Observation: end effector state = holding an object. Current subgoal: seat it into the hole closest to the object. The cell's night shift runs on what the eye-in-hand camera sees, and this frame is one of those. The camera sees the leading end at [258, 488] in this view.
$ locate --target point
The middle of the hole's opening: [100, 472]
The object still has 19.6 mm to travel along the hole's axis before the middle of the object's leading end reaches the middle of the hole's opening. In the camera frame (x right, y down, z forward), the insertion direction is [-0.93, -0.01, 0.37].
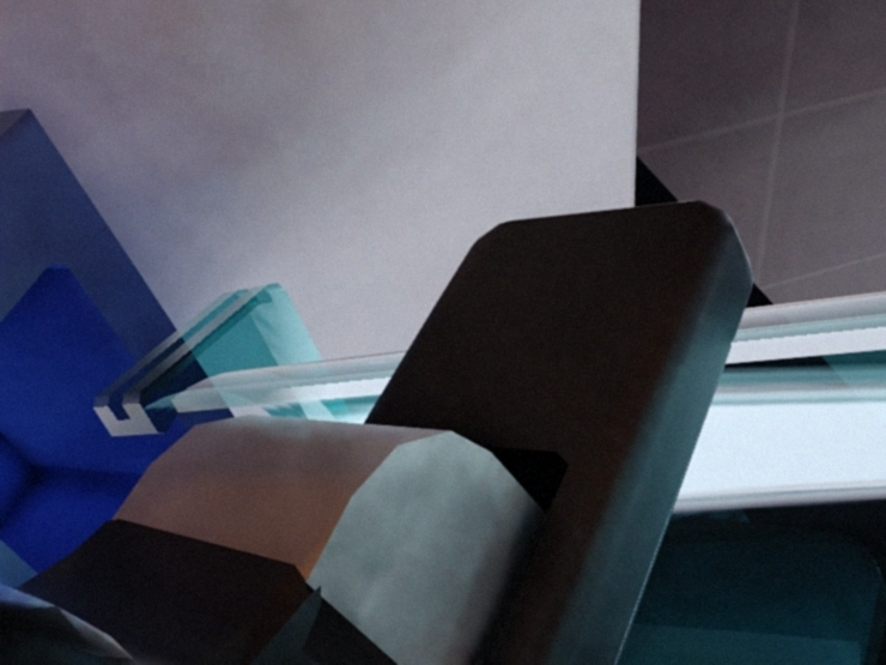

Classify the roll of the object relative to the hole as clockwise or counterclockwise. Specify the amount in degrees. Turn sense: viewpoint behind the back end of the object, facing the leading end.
clockwise, 14°
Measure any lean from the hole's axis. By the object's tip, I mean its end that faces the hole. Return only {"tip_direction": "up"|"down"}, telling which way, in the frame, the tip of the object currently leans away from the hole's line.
{"tip_direction": "down"}
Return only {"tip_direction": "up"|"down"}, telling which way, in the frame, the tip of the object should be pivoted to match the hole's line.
{"tip_direction": "up"}
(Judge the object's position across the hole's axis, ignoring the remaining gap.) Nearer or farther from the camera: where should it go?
nearer
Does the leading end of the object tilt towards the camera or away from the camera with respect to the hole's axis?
away
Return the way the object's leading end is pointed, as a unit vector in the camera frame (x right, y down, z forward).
[-0.82, 0.11, 0.56]
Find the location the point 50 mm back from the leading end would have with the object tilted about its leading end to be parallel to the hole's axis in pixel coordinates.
[686, 527]
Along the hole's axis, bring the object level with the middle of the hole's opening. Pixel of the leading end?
[127, 477]
